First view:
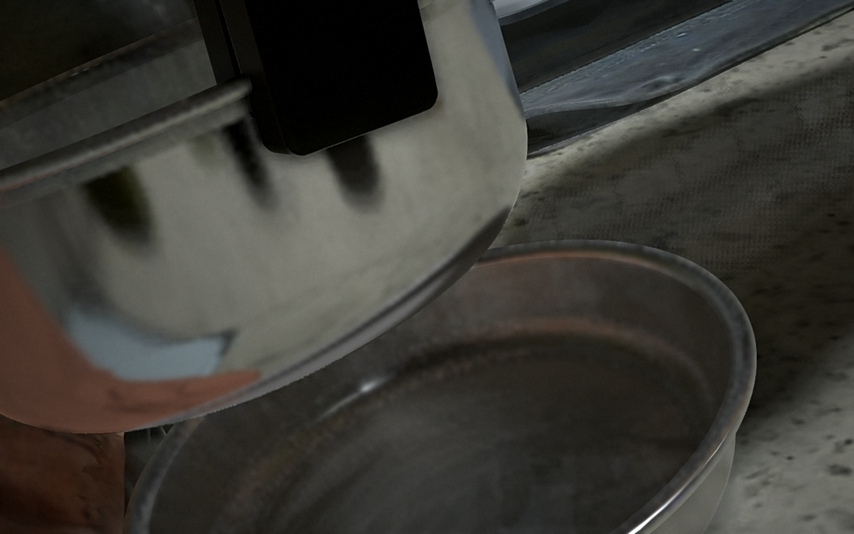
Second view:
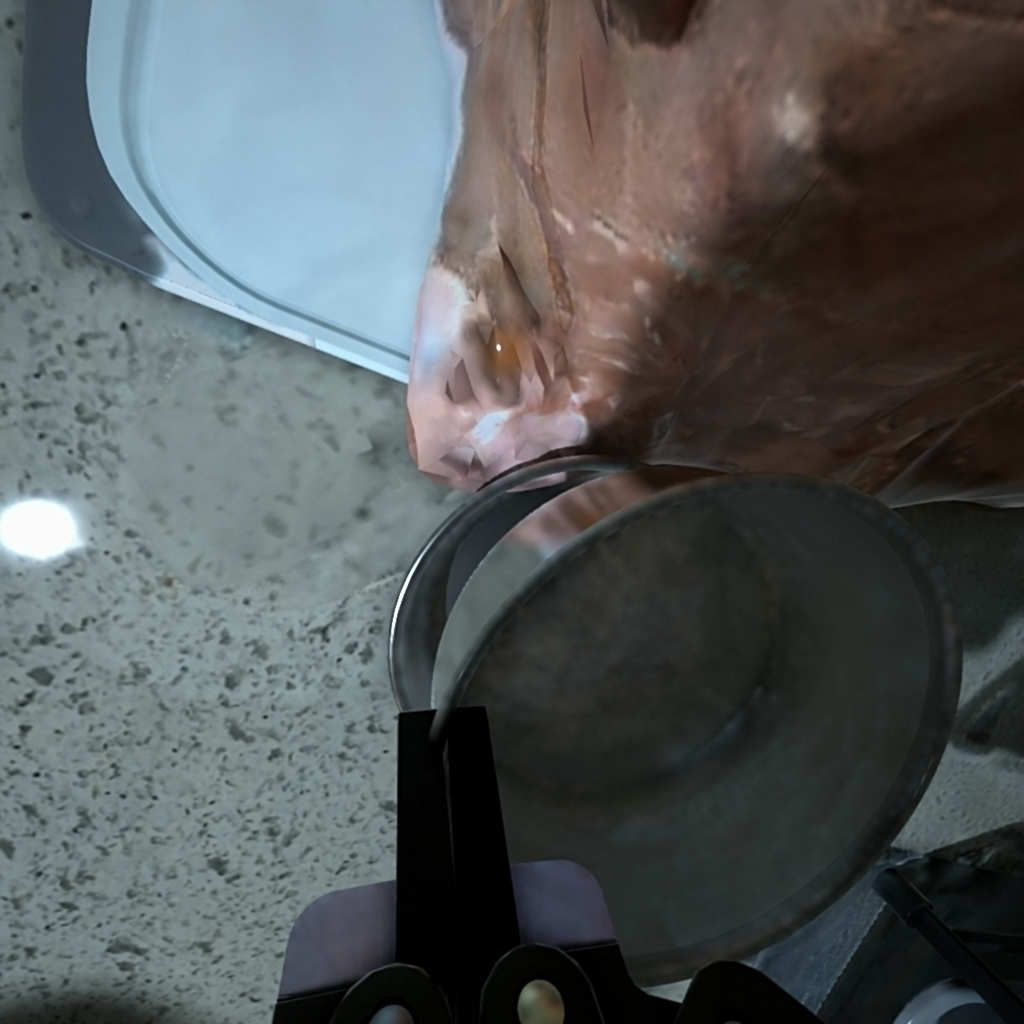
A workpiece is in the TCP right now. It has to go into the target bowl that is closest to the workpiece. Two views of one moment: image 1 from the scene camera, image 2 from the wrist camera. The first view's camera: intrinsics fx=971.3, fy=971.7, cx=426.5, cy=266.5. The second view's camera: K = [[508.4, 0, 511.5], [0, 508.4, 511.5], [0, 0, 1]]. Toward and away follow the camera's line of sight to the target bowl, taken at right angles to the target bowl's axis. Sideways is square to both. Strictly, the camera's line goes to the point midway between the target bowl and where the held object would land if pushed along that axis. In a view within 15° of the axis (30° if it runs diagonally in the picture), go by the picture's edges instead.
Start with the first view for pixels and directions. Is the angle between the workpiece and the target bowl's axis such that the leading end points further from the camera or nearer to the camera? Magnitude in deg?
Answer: 1° nearer
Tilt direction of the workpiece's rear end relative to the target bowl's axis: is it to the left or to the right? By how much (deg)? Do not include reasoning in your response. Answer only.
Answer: 0°
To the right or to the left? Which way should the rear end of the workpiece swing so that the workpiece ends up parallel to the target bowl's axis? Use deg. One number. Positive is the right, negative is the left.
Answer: 0
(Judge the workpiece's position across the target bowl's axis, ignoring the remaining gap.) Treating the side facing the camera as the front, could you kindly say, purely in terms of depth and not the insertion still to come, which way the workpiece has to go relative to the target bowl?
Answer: Toward the back
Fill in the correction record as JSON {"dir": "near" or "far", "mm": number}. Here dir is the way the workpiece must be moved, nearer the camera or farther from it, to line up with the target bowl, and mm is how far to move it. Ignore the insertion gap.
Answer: {"dir": "far", "mm": 12}
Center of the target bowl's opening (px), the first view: x=422, y=394
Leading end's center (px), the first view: x=270, y=280
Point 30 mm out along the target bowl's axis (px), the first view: x=371, y=270
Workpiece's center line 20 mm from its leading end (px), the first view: x=223, y=180
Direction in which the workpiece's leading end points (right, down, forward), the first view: [0.34, 0.86, 0.37]
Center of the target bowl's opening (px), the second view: x=581, y=643
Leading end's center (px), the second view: x=624, y=650
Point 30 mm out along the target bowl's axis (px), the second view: x=616, y=694
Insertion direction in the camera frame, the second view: [-0.21, -0.26, 0.94]
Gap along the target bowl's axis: 41 mm
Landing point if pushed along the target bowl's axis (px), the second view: x=574, y=588
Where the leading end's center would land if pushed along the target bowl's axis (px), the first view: x=354, y=460
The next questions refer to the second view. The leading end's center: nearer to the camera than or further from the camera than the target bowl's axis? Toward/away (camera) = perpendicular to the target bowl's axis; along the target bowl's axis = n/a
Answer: Nearer
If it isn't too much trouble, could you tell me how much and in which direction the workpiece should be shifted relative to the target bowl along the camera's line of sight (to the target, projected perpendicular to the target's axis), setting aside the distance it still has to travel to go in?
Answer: 20 mm away from the camera
